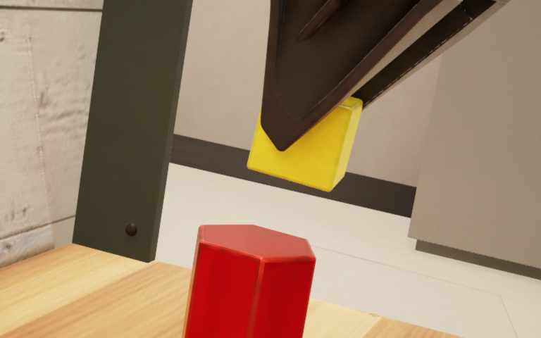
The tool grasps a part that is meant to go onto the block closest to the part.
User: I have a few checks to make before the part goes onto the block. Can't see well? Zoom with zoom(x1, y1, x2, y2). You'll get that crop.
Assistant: zoom(180, 0, 470, 290)
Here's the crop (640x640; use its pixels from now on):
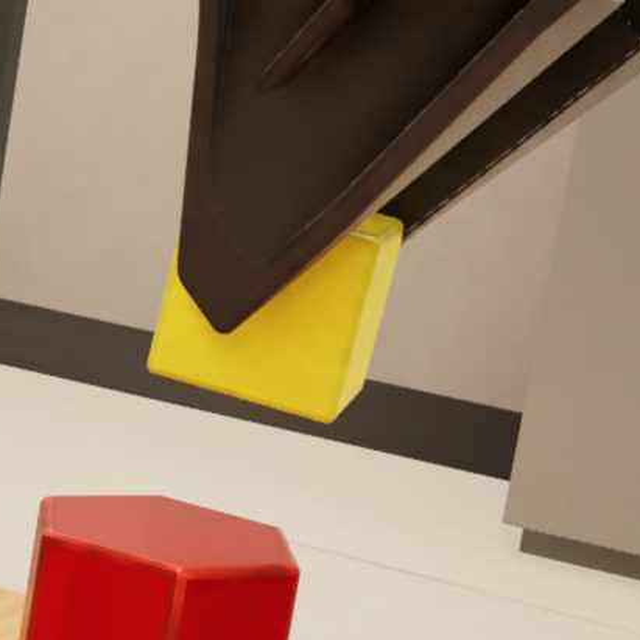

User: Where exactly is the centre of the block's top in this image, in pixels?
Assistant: [167, 528]

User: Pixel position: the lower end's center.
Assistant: [255, 383]

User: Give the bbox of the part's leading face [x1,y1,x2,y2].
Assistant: [143, 343, 361, 426]

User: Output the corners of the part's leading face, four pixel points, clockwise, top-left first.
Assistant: [143, 371], [186, 343], [361, 393], [331, 426]

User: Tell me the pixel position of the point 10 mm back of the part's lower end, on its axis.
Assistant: [271, 321]

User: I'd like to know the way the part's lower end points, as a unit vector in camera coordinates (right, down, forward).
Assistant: [-0.24, 0.95, 0.21]

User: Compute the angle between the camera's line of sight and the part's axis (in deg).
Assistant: 78 degrees

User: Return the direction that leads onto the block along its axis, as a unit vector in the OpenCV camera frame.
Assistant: [-0.16, 0.97, 0.18]

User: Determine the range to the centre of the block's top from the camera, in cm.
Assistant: 34.6 cm

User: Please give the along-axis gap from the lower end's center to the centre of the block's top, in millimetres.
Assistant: 19 mm

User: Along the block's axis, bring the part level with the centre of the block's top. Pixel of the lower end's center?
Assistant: [236, 500]

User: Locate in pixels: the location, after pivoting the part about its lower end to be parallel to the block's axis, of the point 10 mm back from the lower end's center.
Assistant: [266, 320]

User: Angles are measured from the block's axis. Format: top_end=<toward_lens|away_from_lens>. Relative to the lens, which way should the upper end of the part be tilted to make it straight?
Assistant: top_end=away_from_lens

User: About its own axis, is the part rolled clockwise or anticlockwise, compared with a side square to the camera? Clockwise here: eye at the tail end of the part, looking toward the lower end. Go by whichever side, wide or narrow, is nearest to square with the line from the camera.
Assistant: clockwise

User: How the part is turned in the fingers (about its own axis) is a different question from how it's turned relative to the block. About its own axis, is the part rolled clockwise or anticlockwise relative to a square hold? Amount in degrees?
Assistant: anticlockwise, 12 degrees

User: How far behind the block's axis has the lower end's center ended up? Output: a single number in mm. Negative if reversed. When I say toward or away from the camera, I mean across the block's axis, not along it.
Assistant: 24

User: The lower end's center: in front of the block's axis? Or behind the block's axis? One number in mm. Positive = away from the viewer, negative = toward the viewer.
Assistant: 24

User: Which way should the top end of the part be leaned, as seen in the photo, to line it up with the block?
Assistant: Left
